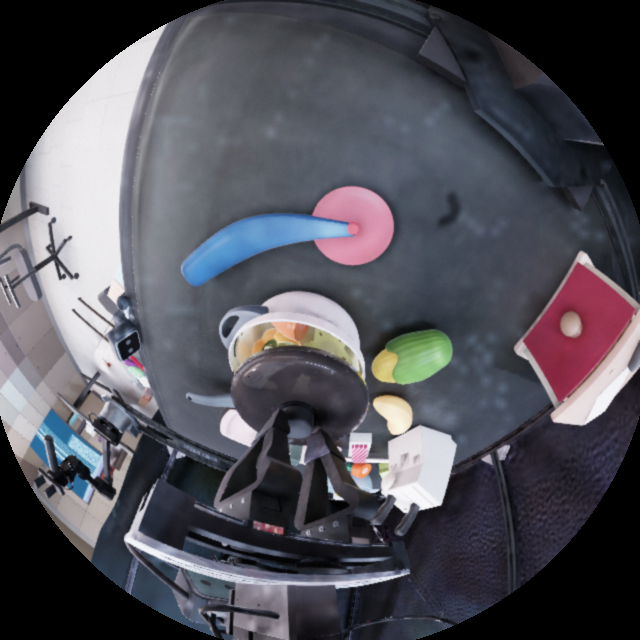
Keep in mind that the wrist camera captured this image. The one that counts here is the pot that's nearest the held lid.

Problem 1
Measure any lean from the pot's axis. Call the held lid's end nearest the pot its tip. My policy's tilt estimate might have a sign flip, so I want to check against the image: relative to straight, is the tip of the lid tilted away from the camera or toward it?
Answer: The tip is tilted away from the camera.
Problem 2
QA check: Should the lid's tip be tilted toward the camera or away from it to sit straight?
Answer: The tip should be tilted 10.5° toward the camera.
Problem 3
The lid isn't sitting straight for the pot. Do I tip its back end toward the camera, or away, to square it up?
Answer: Away
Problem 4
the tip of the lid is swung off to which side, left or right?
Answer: left
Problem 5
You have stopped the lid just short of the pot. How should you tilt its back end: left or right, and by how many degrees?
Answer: Left, 3.0°
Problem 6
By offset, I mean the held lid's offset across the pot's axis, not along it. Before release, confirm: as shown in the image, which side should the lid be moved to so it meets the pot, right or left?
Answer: Left
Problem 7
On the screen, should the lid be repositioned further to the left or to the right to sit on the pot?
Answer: It should be repositioned further to the left.
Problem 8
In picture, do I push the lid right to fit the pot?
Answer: No
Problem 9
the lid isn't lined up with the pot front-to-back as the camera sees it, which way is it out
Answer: back, away from the camera
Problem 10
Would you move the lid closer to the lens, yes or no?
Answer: Yes
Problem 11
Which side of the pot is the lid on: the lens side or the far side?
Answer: the far side
